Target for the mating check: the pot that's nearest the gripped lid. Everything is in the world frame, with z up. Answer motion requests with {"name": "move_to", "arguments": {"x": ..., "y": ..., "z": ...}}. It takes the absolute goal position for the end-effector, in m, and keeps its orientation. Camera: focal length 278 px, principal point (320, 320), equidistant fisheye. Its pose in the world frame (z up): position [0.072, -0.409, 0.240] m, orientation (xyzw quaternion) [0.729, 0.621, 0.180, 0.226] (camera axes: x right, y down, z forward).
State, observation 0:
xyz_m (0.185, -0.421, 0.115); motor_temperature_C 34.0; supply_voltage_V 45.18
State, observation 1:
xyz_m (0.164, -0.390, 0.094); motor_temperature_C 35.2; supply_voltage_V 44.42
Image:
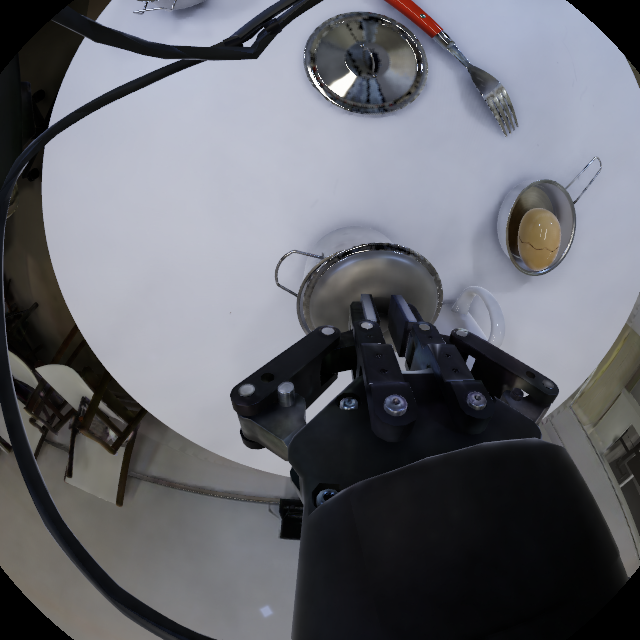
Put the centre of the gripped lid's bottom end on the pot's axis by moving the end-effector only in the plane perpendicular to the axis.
{"name": "move_to", "arguments": {"x": 0.172, "y": -0.398, "z": 0.094}}
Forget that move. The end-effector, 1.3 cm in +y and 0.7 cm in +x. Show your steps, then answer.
Now at (0.164, -0.390, 0.094)
Move by (0.007, 0.013, 0.000)
x: 0.164 + 0.007 = 0.171
y: -0.390 + 0.013 = -0.377
z: 0.094 + 0.000 = 0.094
Answer: {"name": "move_to", "arguments": {"x": 0.171, "y": -0.377, "z": 0.094}}
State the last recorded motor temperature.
35.2 C
